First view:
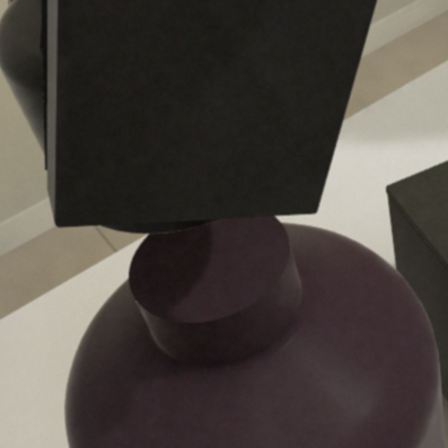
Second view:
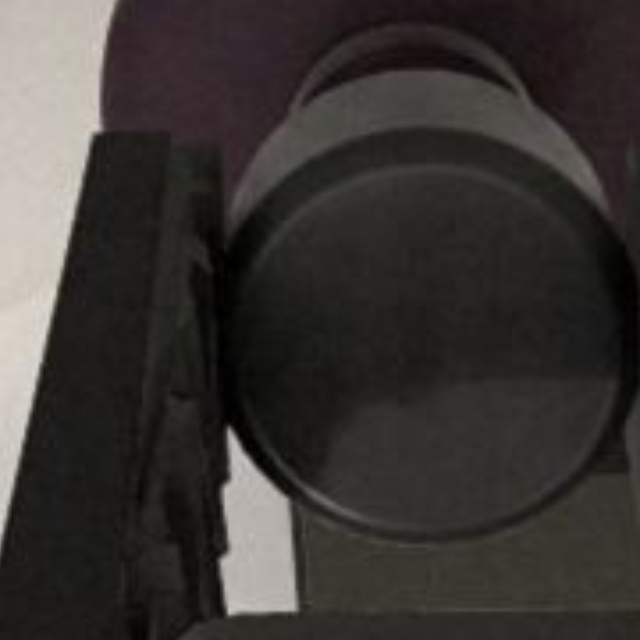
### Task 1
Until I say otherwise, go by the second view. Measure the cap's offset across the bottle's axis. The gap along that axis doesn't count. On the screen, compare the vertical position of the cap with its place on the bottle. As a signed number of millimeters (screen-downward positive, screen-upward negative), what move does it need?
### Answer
-2.0 mm
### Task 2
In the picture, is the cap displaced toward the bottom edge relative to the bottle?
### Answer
Yes
